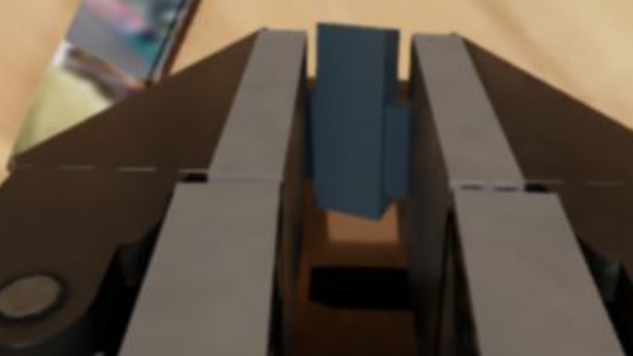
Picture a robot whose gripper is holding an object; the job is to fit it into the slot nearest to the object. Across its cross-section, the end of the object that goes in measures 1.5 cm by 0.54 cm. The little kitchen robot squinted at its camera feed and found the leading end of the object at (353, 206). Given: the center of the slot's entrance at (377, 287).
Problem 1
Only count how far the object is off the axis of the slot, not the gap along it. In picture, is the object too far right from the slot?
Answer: No

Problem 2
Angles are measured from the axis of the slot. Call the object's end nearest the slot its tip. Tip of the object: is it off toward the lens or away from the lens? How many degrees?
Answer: Toward the lens, 7°

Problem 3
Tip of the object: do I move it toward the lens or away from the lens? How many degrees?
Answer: Away from the lens, 7°

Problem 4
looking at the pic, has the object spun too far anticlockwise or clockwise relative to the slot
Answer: clockwise

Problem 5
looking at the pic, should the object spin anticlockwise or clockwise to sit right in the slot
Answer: anticlockwise

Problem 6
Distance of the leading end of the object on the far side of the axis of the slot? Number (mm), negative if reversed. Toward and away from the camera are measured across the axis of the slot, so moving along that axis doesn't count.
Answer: -2

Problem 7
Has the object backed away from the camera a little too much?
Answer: No

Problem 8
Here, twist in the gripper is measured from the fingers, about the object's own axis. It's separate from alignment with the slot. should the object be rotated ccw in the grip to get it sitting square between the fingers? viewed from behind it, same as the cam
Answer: yes

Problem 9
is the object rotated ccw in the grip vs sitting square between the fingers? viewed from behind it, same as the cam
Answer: no
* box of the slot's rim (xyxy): [307, 265, 449, 311]
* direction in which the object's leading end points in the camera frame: [-0.02, 0.98, 0.18]
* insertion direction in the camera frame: [-0.01, 0.95, 0.30]
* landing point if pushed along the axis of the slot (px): (351, 295)
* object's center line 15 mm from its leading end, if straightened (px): (356, 99)
